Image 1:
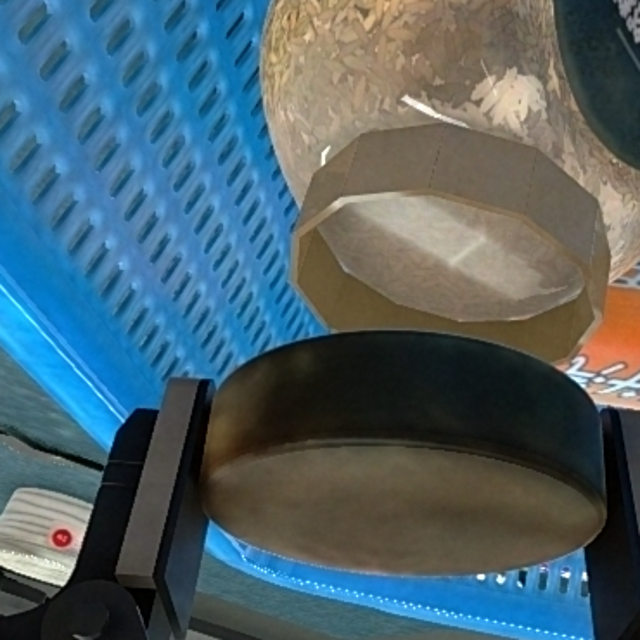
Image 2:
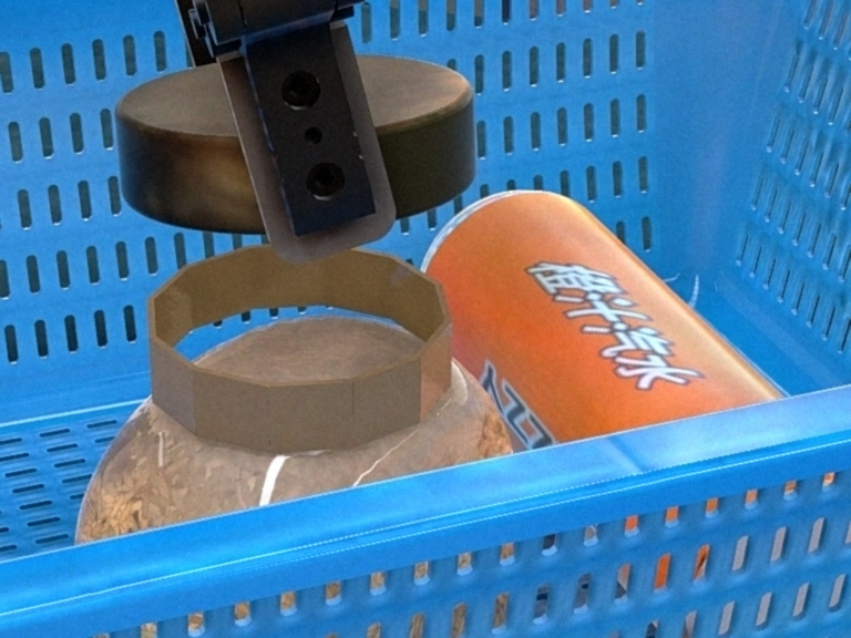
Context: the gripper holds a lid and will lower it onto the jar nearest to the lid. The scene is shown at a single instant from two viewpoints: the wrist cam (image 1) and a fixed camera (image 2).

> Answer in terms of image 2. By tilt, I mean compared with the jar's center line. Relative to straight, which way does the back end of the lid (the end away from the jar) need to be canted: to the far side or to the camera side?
Camera side

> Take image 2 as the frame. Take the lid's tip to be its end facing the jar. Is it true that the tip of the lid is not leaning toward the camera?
No

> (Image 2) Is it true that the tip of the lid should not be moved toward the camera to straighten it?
Yes

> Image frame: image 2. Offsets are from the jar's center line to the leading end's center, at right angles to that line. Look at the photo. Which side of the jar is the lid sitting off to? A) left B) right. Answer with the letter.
B

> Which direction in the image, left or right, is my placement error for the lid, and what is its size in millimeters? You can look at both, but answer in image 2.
Right, 1 mm

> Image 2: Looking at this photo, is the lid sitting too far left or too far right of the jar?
It's sitting too far right.

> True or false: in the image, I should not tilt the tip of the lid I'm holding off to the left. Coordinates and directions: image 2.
False

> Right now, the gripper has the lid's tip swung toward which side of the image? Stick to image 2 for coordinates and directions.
Right
